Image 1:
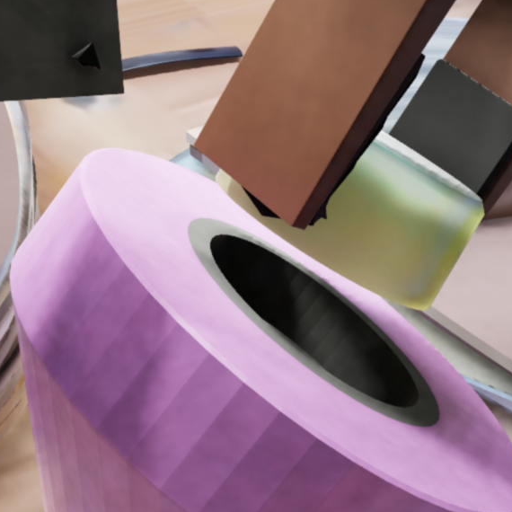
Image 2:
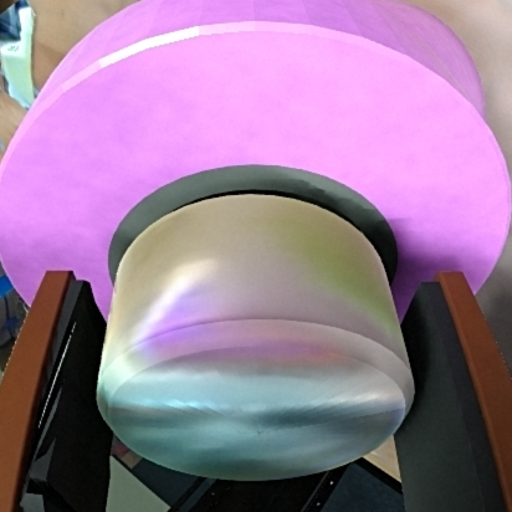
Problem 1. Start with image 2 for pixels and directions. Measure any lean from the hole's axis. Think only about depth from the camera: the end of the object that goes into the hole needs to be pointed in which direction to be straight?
Toward the camera
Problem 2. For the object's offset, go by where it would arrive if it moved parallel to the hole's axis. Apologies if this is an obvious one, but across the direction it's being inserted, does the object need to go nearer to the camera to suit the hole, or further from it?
further
